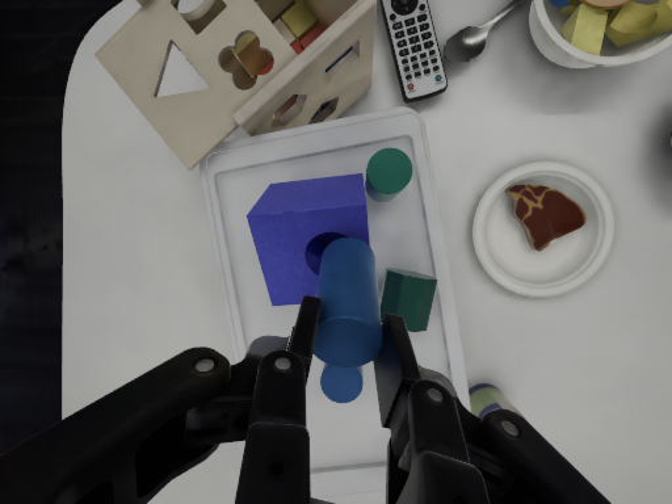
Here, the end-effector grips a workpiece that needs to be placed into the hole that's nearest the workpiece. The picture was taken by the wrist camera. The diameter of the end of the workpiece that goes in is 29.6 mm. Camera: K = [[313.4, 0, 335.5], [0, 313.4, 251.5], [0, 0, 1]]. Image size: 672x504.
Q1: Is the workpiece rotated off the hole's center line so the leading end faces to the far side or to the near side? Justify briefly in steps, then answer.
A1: If it were straight, the workpiece would be seen about 31° from end-on
It's seen about 34° from end-on
Its back end leans 34 - 31 = 3° to the far side, so its leading end points to the near side
Final answer: near side
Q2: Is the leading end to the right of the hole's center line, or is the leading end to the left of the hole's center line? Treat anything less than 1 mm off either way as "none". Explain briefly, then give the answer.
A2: Leading end at (348, 259), hole at (331, 256)
Gap along the axis ≈ 3.8 mm
Pushed straight in, it lands at (348, 256)
Its miss has a component of 16.6 px right
Scale that way ≈ 1.77 px/mm
Offset = 16.6 / 1.77 = 9.4 mm
Final answer: right
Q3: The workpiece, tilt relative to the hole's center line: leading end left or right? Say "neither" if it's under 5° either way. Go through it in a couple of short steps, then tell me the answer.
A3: Leading end at (348, 259)
50 mm back along its center line: (346, 326)
If it were straight, that would be at (347, 321)
The difference has a component of 1.0 px left
At about 2.4 px/mm, that's 1.0 / 2.4 = 0.4 mm
Its back end leans asin(0.4 / 50) = 0° that way
Final answer: neither
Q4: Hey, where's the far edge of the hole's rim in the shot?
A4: (330, 279)
